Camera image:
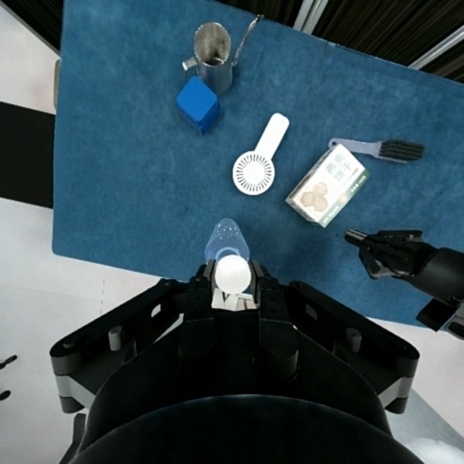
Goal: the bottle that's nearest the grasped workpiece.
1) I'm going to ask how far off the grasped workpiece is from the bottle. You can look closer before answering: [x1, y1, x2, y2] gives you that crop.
[160, 200, 260, 300]
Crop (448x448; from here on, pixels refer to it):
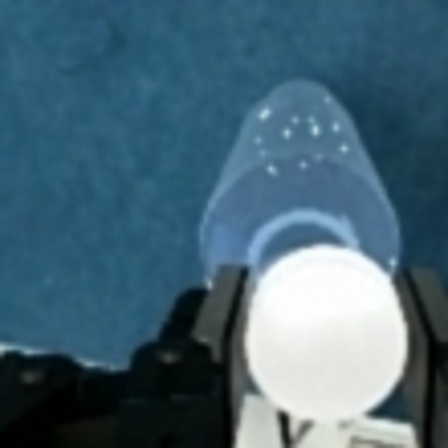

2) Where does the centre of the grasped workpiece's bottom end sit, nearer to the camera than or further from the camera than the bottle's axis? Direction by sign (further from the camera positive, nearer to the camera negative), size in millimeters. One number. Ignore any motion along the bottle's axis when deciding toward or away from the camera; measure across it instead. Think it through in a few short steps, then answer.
Leading end at (324, 320), bottle at (305, 268)
Gap along the axis ≈ 43.4 mm
Pushed straight on, it lands at (319, 251)
Its miss has a component of 16.0 px nearer to the camera
Scale that way ≈ 3.56 px/mm
Offset = 16.0 / 3.56 = 4.5 mm
=> -4.5

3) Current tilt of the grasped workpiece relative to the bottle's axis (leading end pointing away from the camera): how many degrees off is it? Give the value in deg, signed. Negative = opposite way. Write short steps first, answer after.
Leading end at (324, 320)
10 mm back along its center line: (326, 337)
If it were straight, that would be at (326, 342)
The difference has a component of 4.8 px nearer to the camera
At about 4.76 px/mm, that's 4.8 / 4.76 = 1.0 mm
Its back end leans asin(1.0 / 10) = 6° that way, so its leading end points further from the camera
=> 6

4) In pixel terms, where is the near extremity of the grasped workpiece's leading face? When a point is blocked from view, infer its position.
(320, 245)

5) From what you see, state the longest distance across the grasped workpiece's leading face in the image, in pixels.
153 px

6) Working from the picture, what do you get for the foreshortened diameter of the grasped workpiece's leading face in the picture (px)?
148 px

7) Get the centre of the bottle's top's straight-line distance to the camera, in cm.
20.0 cm

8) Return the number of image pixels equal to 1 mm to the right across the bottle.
3.7

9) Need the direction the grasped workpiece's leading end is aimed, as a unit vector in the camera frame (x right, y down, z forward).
[-0.02, -0.09, 1.00]
